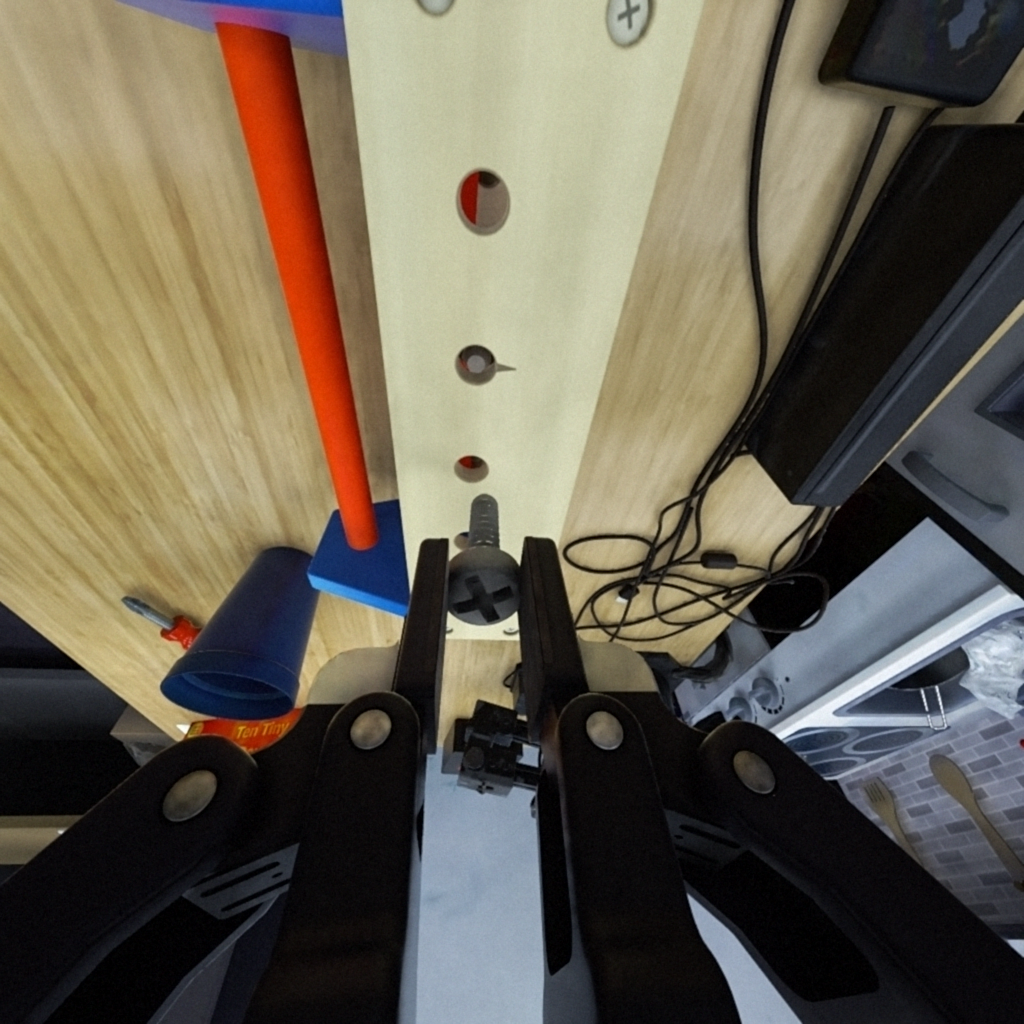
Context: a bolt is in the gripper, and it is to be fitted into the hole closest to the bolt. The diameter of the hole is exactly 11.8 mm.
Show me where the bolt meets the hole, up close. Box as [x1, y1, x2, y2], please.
[390, 420, 580, 610]
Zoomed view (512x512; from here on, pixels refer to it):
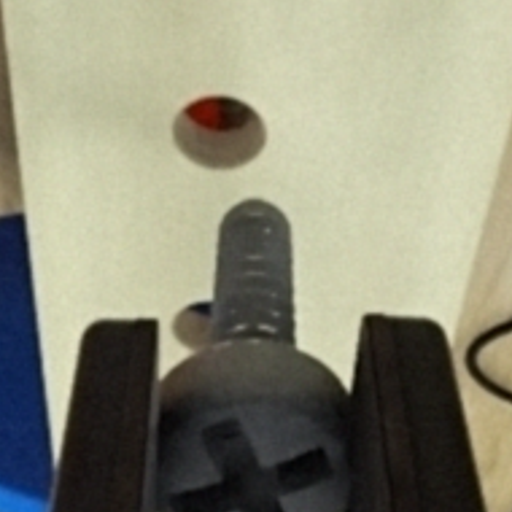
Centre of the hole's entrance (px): (219, 133)
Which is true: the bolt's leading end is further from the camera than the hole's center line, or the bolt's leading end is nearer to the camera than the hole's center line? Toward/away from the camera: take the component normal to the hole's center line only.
Nearer
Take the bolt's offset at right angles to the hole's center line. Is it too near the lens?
Yes
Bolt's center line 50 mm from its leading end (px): (250, 485)
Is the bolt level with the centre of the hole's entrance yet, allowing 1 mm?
No
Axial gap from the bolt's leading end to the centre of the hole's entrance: 18.7 mm
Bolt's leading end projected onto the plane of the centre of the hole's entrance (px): (257, 126)
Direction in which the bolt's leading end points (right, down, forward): [-0.05, -0.49, 0.87]
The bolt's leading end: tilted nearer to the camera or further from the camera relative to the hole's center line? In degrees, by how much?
Further, 14 degrees
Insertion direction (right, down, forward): [-0.03, -0.69, 0.73]
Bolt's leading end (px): (255, 215)
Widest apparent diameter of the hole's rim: 88 px
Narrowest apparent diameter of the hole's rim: 69 px
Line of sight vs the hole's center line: 38 degrees
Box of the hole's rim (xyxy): [175, 98, 263, 167]
